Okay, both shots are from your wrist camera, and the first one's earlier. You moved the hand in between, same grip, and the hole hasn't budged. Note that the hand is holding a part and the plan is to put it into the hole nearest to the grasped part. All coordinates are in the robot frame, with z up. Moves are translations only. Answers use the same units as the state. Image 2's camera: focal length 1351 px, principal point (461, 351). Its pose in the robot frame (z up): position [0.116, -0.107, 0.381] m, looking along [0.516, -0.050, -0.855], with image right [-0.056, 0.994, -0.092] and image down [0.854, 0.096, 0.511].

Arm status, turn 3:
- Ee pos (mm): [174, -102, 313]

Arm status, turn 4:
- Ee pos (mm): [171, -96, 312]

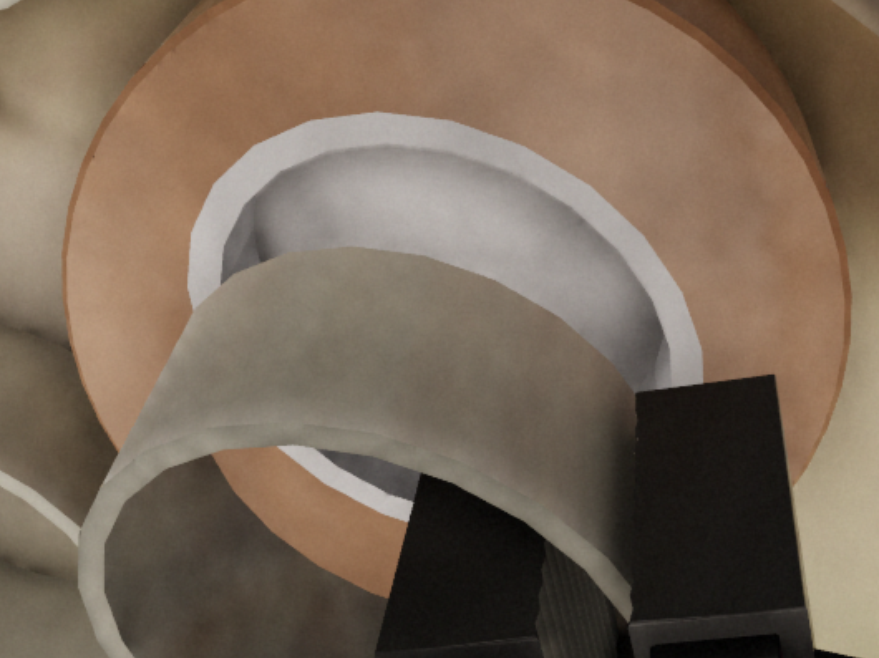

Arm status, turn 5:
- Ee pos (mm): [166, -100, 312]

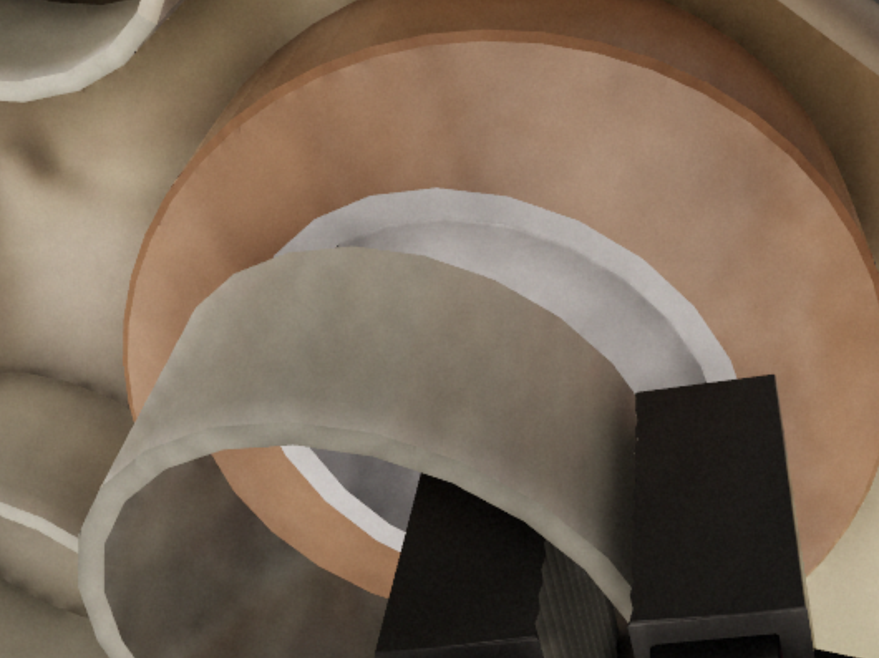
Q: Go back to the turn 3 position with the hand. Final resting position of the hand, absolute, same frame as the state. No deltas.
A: [174, -102, 313]
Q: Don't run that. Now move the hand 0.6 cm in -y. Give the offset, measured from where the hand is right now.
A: [0, -6, 0]
